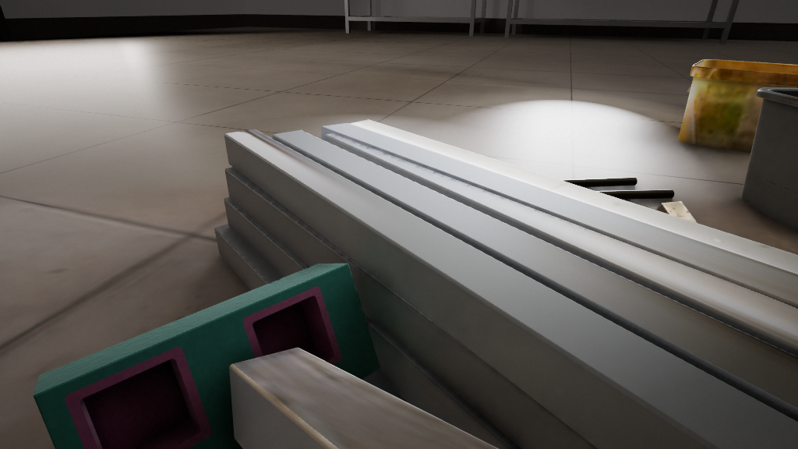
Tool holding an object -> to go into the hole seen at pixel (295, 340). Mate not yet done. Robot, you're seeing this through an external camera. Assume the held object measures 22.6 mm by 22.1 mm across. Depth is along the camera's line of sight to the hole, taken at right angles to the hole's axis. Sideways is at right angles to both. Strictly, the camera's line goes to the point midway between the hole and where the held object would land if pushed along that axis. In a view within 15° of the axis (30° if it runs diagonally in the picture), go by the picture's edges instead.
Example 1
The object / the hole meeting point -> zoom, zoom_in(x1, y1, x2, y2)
zoom_in(100, 129, 420, 449)
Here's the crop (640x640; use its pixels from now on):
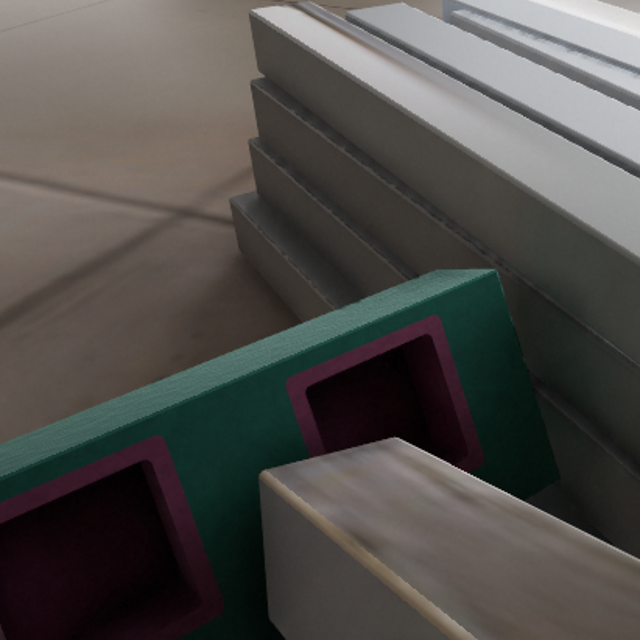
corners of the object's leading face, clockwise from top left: [258, 471], [399, 435], [408, 573], [269, 623]
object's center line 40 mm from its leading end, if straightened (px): [459, 604]
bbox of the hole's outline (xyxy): [303, 331, 470, 523]
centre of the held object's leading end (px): [337, 525]
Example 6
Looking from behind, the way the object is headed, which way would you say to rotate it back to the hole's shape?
Counterclockwise.
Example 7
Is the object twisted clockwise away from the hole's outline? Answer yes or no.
Yes
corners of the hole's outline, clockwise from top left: [303, 388], [430, 331], [470, 456], [349, 523]
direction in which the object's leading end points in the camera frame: [-0.61, 0.01, 0.79]
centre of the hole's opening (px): [391, 424]
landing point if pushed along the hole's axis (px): [320, 514]
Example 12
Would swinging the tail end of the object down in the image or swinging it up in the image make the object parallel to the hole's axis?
up
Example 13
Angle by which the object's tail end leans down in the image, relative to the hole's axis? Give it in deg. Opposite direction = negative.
3
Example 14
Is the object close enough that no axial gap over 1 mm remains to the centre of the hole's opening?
no
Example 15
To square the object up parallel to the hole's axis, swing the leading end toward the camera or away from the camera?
away
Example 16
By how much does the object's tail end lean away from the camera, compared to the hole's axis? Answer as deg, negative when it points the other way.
3
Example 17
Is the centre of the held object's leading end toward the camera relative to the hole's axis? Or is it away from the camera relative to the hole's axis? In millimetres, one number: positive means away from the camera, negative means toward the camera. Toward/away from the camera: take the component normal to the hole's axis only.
-3.8
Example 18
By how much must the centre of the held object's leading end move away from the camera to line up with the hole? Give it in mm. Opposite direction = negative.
3.8
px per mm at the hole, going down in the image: 6.2
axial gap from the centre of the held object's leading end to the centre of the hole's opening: 7.7 mm
